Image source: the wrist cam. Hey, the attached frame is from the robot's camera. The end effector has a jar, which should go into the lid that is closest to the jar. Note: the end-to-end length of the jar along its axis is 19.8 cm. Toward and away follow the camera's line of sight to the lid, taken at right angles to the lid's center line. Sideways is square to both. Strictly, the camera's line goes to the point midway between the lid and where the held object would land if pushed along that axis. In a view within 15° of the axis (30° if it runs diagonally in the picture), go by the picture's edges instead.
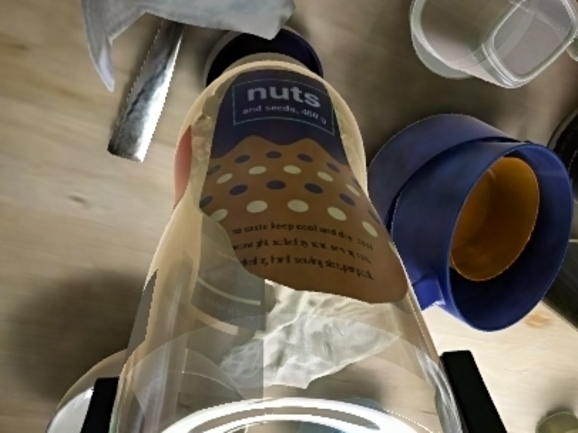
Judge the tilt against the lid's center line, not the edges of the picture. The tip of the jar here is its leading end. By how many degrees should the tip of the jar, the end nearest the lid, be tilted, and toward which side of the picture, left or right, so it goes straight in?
10° to the left
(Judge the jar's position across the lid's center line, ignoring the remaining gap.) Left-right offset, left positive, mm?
4.6 mm
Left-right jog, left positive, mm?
-4.6 mm
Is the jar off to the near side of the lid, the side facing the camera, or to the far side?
far
